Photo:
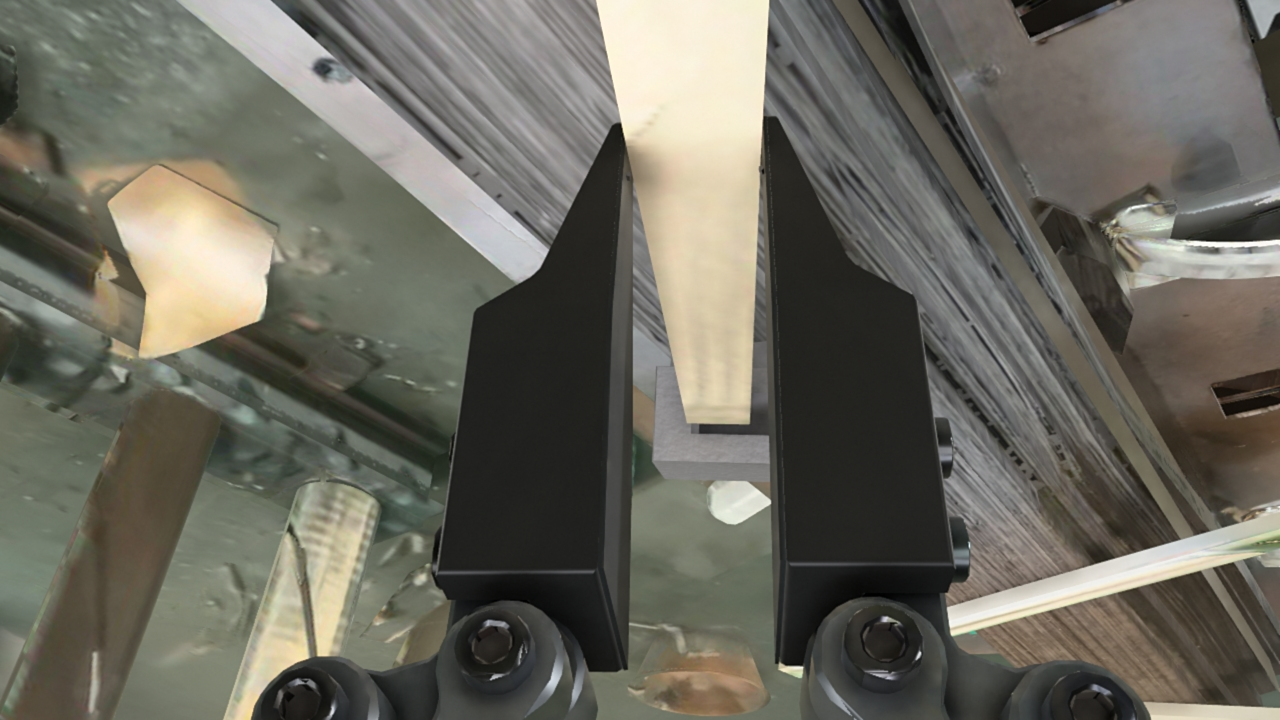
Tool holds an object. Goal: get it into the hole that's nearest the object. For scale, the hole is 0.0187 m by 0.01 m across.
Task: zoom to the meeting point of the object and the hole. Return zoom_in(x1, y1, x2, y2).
zoom_in(660, 340, 820, 500)
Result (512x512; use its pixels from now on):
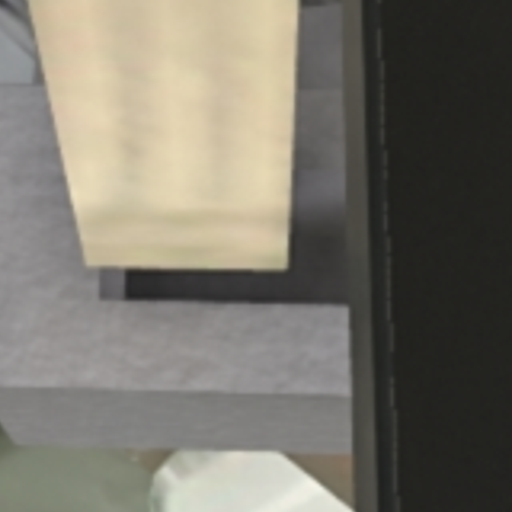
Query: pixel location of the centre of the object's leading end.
(188, 227)
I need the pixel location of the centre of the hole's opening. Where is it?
(227, 235)
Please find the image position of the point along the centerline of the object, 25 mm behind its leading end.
(183, 141)
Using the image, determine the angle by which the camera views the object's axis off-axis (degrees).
13 degrees
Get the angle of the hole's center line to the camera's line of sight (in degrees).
10 degrees
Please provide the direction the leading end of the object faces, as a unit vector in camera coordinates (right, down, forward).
[0.08, 0.27, 0.96]
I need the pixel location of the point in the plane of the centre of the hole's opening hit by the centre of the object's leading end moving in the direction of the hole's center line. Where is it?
(190, 234)
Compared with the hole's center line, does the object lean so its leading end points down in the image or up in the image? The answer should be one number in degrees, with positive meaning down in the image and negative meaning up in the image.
3
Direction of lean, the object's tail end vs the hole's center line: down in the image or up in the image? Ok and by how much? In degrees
Up, 3 degrees
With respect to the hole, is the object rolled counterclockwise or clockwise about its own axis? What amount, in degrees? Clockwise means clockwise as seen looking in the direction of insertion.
Counterclockwise, 1 degree
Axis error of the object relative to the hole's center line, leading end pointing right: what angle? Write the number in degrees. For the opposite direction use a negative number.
-1
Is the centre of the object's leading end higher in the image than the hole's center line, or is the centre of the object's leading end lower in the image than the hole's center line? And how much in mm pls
0 mm
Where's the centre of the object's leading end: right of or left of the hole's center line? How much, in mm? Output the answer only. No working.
Left, 3 mm
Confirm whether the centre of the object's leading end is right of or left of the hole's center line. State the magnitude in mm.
Left, 3 mm
